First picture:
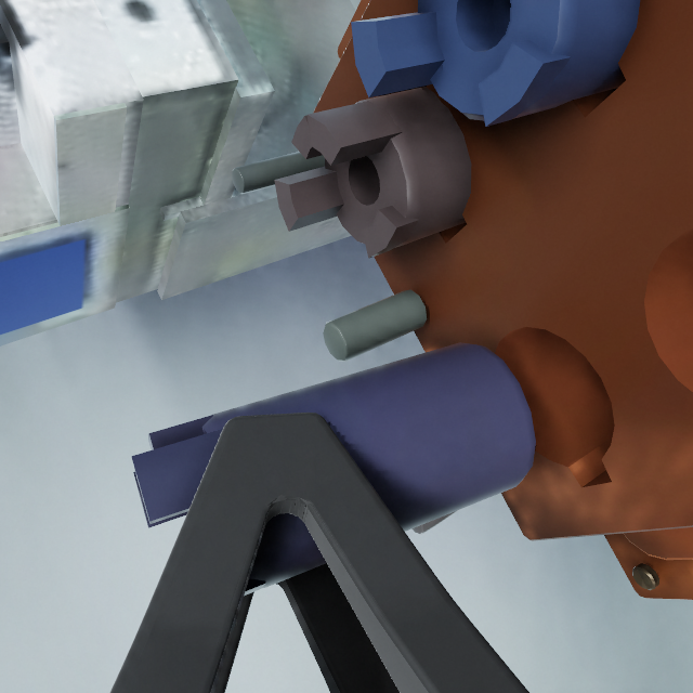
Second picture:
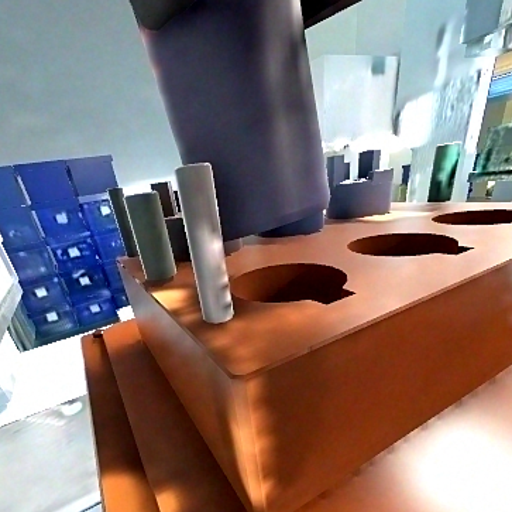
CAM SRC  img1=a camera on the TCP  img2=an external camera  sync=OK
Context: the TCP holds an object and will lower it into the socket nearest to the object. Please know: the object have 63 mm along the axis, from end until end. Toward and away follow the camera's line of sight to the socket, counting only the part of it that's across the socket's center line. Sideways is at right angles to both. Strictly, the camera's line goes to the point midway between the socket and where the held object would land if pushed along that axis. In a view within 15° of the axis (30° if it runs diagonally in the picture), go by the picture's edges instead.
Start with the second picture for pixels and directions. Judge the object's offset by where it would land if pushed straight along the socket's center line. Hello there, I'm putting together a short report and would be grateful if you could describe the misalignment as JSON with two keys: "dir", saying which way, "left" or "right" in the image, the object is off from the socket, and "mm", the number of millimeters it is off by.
{"dir": "left", "mm": 5}
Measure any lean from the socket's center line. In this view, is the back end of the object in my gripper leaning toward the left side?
Yes
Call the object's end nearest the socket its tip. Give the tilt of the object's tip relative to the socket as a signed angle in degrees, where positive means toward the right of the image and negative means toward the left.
+9°
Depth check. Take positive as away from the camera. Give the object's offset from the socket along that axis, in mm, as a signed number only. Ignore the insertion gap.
+3
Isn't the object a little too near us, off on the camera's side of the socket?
No
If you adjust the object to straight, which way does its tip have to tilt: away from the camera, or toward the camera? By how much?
Away from the camera, 4 degrees
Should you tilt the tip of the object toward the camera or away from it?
away
